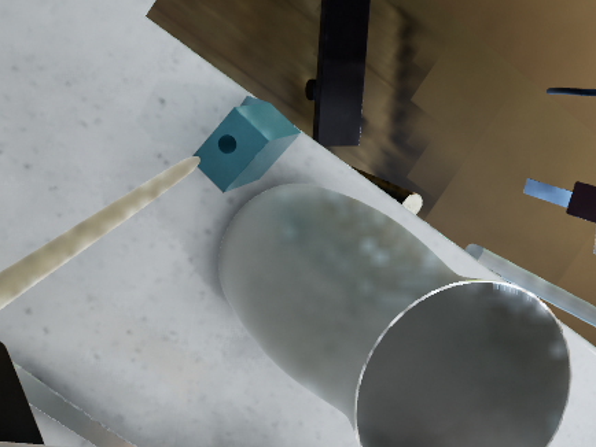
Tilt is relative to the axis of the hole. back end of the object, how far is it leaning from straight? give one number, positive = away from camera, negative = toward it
-9°
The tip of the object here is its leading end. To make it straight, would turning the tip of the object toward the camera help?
Yes
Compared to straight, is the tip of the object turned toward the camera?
No
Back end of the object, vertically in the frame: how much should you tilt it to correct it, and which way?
5°, up
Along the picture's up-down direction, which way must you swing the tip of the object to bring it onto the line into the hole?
Downward
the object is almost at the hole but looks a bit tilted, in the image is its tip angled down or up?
its tip is angled up.
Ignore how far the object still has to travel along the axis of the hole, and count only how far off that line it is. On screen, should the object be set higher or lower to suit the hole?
higher
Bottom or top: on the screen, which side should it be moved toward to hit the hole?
top
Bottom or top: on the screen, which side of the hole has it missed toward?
bottom
